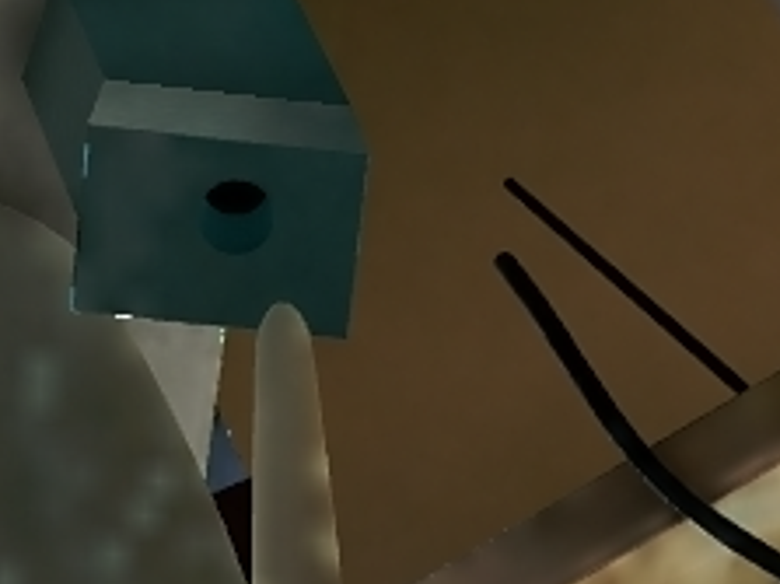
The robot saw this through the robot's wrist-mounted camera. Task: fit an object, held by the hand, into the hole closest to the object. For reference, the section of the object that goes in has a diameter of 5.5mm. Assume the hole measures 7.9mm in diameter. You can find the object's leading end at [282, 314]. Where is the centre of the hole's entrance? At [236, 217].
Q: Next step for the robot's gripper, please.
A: Move the object 4.5 mm left and 7.3 mm toward the top of the picture. Then slide it straight in.
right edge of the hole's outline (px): [274, 217]
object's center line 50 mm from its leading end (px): [287, 412]
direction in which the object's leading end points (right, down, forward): [-0.05, -0.18, 0.98]

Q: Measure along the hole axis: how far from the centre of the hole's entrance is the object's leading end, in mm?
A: Hard to tell when looking along the axis: roughly 11 to 45 mm. A side view would settle it.
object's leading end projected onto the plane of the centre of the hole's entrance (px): [279, 285]
